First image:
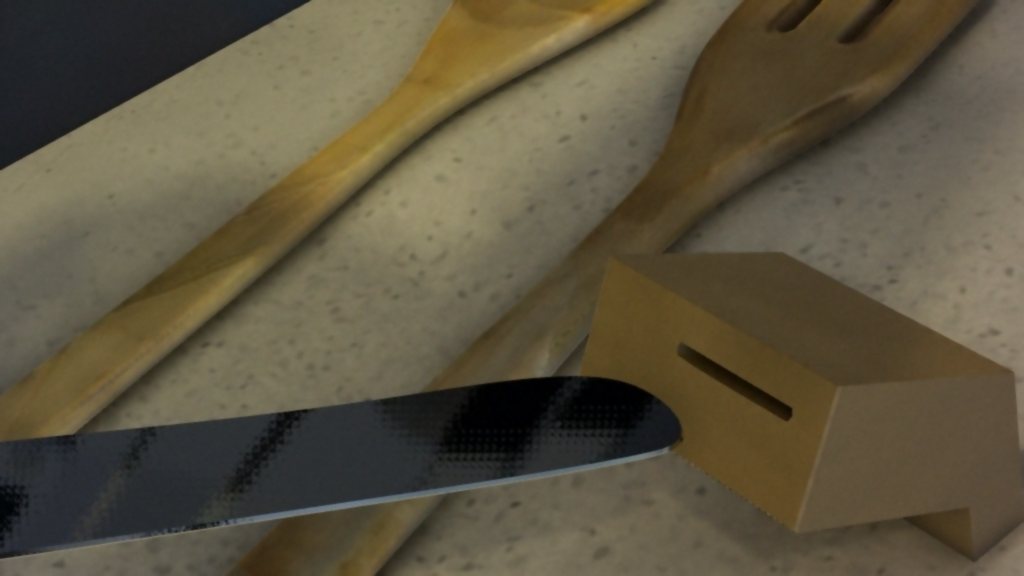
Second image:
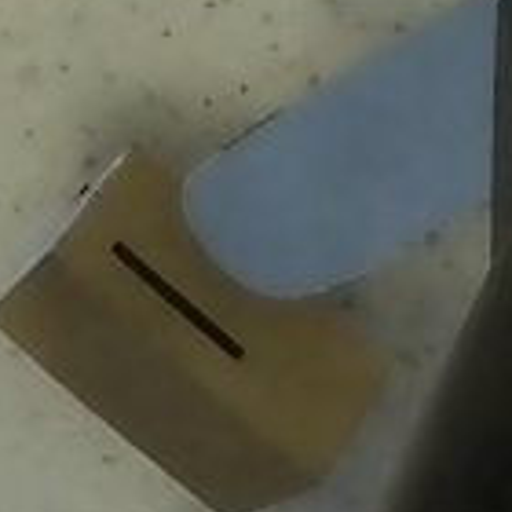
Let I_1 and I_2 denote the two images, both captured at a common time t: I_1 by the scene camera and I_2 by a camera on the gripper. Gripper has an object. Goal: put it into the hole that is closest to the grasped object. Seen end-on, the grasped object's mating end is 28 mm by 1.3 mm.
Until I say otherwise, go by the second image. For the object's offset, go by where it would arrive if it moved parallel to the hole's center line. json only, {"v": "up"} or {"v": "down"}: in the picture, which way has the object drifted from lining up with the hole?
{"v": "up"}

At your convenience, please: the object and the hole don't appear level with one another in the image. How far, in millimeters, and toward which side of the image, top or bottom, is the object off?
Toward the top, 3.1 mm

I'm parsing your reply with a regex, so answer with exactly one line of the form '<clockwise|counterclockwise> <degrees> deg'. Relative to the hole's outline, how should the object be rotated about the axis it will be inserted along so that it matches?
counterclockwise 4 deg

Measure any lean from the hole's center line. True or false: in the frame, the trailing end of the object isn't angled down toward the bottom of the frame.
True

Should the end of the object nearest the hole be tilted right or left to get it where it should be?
right

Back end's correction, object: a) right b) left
b

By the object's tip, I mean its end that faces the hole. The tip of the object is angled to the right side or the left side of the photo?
It is angled to the left side.
